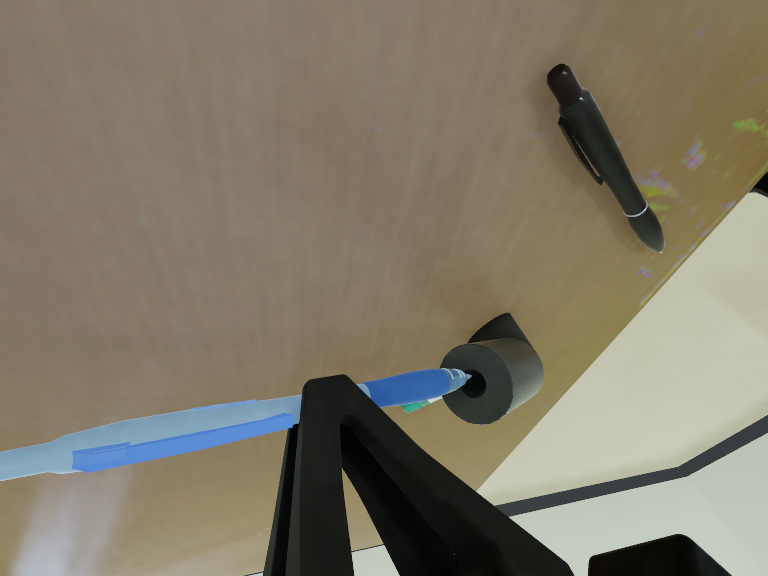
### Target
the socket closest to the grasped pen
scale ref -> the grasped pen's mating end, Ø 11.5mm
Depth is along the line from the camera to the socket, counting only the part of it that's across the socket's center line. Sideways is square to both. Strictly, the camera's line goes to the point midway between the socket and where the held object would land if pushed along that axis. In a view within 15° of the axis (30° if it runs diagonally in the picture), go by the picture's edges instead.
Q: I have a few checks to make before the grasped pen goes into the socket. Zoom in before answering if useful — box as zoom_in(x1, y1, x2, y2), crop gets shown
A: zoom_in(400, 320, 520, 440)
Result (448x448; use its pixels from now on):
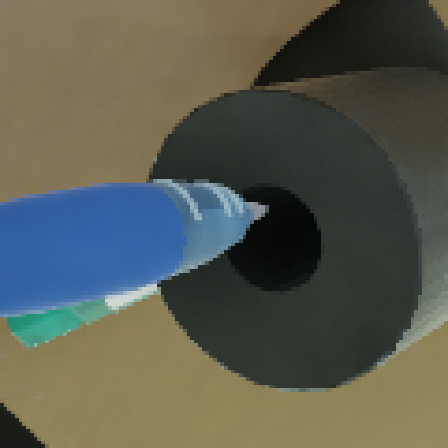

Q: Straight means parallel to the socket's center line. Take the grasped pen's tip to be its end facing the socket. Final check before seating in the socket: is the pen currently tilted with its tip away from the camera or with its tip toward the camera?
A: It is tilted with its tip 15° toward the camera.

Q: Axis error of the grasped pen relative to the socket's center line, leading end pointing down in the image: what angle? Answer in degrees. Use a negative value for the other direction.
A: 5

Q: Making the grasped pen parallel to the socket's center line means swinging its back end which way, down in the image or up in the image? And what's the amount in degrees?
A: 5° down

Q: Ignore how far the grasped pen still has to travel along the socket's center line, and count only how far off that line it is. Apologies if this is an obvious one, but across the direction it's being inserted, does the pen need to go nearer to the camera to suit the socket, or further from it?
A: further

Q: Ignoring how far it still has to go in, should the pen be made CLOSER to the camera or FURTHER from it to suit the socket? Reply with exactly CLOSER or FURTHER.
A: FURTHER

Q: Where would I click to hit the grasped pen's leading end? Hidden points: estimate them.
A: (264, 209)

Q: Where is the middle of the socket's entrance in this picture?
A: (270, 238)

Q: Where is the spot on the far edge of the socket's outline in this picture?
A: (226, 253)

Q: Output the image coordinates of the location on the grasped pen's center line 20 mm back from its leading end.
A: (143, 232)

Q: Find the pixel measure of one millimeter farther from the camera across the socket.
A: 7.2

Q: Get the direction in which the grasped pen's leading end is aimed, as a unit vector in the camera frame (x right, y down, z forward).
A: [0.81, 0.03, 0.59]

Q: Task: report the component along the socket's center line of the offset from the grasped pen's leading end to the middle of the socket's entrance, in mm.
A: 9.3

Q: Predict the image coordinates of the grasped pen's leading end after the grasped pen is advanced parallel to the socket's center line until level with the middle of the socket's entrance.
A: (296, 198)

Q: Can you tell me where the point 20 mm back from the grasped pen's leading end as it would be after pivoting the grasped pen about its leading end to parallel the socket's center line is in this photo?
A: (185, 235)
